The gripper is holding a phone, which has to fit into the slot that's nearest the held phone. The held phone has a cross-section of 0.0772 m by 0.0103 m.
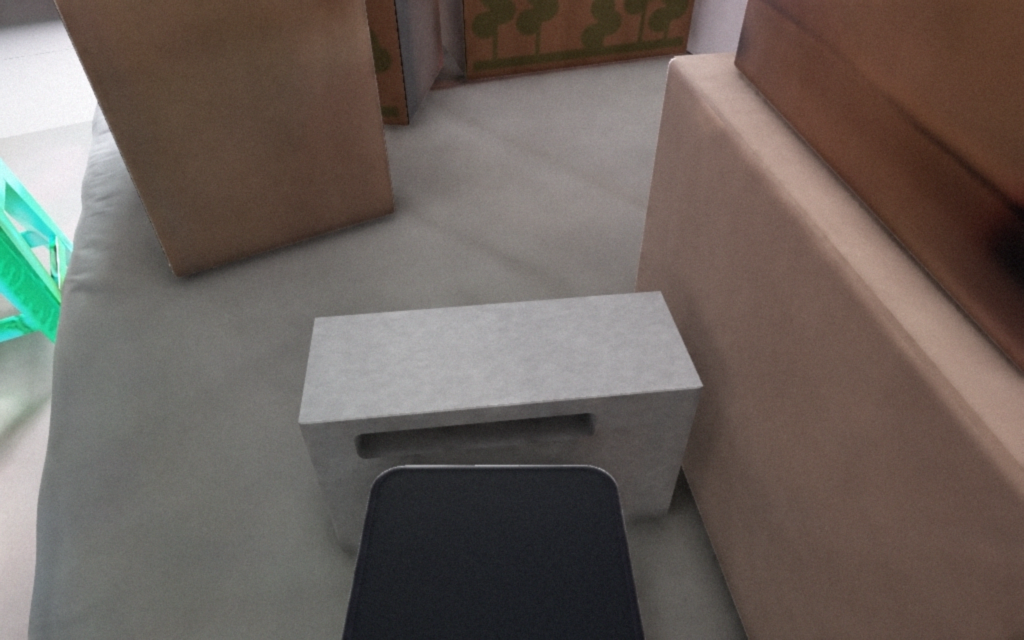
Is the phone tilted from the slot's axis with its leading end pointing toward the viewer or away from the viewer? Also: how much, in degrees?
Away, 5 deg
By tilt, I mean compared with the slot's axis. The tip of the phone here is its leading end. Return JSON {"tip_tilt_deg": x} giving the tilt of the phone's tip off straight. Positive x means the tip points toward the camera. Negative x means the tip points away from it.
{"tip_tilt_deg": -5}
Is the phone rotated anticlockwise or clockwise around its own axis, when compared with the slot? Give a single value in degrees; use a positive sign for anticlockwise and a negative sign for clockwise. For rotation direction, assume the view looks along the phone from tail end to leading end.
-1
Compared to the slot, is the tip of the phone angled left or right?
Right.
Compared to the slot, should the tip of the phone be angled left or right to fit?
Left.
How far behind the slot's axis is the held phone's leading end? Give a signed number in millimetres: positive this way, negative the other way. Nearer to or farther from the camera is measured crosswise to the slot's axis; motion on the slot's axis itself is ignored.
4.2
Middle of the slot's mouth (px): [477, 435]
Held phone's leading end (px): [494, 472]
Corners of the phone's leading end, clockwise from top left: [388, 463], [600, 462], [597, 481], [391, 482]
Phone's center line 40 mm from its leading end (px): [494, 587]
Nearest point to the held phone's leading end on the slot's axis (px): [480, 466]
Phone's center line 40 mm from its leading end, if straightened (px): [508, 592]
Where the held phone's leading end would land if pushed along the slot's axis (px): [491, 442]
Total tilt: 7 deg
